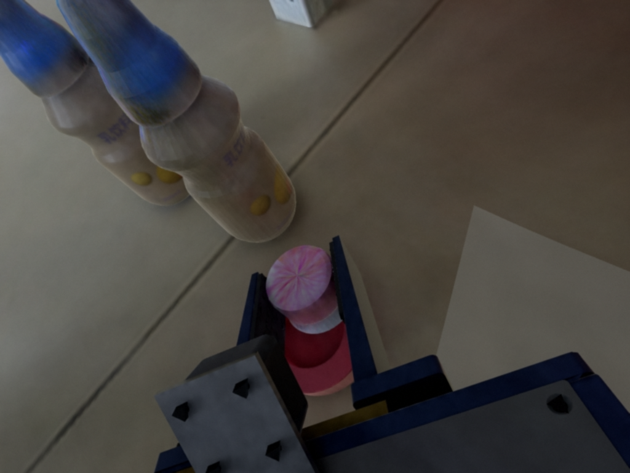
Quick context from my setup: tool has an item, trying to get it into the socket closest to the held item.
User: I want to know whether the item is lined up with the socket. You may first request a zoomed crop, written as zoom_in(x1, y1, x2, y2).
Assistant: zoom_in(240, 220, 460, 440)
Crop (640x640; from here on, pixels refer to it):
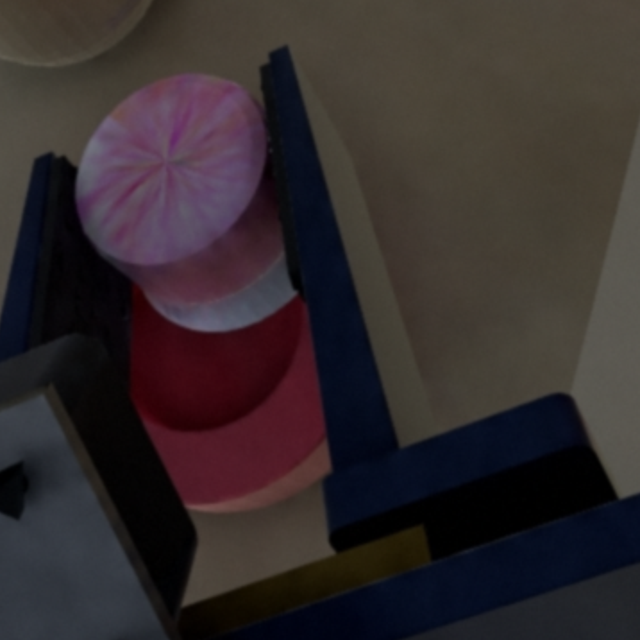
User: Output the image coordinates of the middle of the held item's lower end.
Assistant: (228, 226)
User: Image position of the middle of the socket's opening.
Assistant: (196, 316)
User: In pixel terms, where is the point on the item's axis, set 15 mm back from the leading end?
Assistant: (193, 189)
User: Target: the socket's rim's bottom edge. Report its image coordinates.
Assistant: (195, 431)
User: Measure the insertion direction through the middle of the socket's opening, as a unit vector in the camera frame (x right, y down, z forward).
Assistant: [0.31, 0.42, 0.85]
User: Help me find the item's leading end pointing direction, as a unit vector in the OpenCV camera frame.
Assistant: [0.41, 0.53, 0.75]
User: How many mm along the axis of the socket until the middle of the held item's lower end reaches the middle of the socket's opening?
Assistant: 17.5 mm
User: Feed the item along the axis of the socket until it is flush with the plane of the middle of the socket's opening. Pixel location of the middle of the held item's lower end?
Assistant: (256, 252)
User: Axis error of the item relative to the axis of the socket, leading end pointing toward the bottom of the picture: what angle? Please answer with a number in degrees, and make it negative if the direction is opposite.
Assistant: 8
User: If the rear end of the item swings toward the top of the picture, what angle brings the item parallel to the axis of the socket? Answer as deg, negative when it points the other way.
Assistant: -8
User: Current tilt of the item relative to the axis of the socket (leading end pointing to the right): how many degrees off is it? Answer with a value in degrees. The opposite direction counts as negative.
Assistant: 6
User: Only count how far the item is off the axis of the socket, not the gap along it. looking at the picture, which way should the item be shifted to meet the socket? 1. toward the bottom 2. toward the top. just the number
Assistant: 1
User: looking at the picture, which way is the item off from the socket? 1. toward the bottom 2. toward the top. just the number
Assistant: 2
